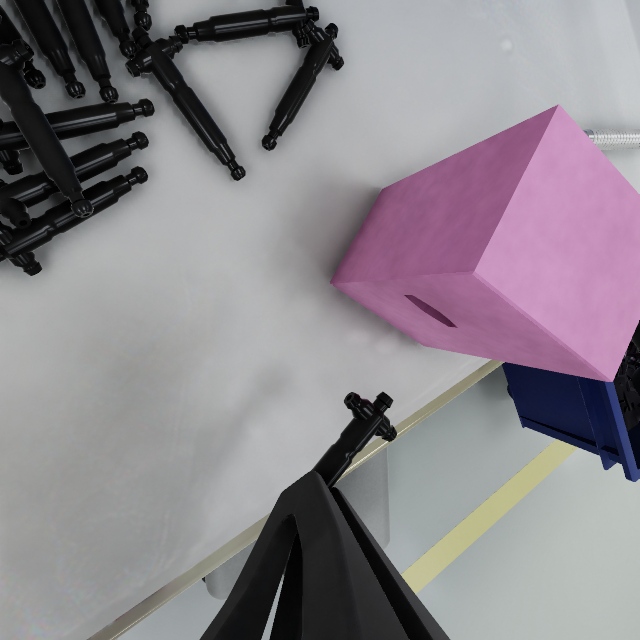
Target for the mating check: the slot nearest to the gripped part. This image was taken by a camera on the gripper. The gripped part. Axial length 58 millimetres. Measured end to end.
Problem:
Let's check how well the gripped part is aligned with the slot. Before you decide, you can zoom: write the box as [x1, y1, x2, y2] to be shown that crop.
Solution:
[220, 240, 570, 590]
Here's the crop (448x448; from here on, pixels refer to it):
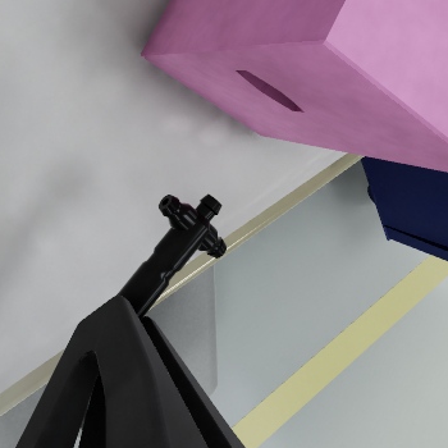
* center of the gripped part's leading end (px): [215, 199]
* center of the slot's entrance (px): [270, 91]
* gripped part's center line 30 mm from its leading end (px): [138, 294]
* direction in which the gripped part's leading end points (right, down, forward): [0.65, -0.75, 0.14]
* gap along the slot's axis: 32.7 mm
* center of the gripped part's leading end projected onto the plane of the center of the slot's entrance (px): [272, 88]

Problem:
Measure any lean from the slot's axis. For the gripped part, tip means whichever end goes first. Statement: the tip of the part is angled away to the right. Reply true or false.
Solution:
true

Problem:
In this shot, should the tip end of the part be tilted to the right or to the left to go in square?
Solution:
It should be tilted to the left.

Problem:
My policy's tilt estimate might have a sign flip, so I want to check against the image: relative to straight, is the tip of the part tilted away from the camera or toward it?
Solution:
The tip is tilted away from the camera.

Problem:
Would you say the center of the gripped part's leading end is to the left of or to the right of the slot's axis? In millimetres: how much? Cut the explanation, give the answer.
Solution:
right, 0.1 mm
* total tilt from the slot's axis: 11.6 deg
